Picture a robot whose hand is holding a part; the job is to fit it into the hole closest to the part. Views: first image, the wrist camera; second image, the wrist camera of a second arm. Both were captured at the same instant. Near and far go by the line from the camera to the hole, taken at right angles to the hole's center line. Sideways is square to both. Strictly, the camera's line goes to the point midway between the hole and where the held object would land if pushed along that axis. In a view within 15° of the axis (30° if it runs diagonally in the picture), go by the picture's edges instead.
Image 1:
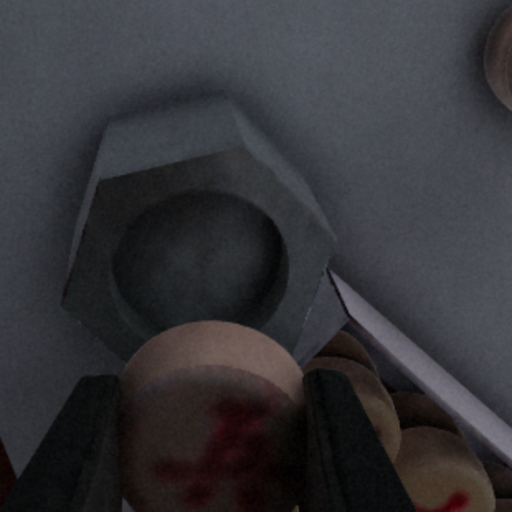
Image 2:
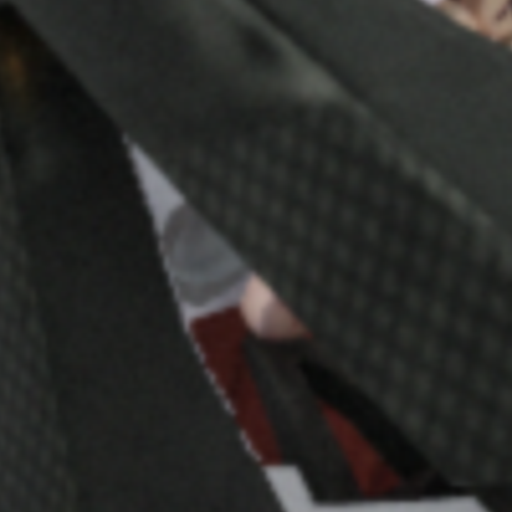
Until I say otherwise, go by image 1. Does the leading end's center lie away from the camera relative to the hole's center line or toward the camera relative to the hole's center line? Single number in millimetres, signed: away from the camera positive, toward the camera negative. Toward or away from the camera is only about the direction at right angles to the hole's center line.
6.1

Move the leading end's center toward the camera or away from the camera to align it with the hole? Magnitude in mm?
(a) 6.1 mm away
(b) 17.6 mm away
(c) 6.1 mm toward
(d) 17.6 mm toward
c

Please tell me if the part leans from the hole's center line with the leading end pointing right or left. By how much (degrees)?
right, 6.3 deg
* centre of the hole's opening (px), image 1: (199, 273)
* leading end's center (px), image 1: (212, 401)
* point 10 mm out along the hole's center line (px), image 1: (205, 309)
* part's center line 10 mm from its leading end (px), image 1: (211, 460)
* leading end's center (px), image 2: (285, 278)
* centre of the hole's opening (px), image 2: (222, 235)
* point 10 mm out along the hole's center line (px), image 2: (242, 255)
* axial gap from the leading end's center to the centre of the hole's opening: 22.0 mm
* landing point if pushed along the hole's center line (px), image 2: (241, 234)
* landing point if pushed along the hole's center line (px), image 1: (200, 307)
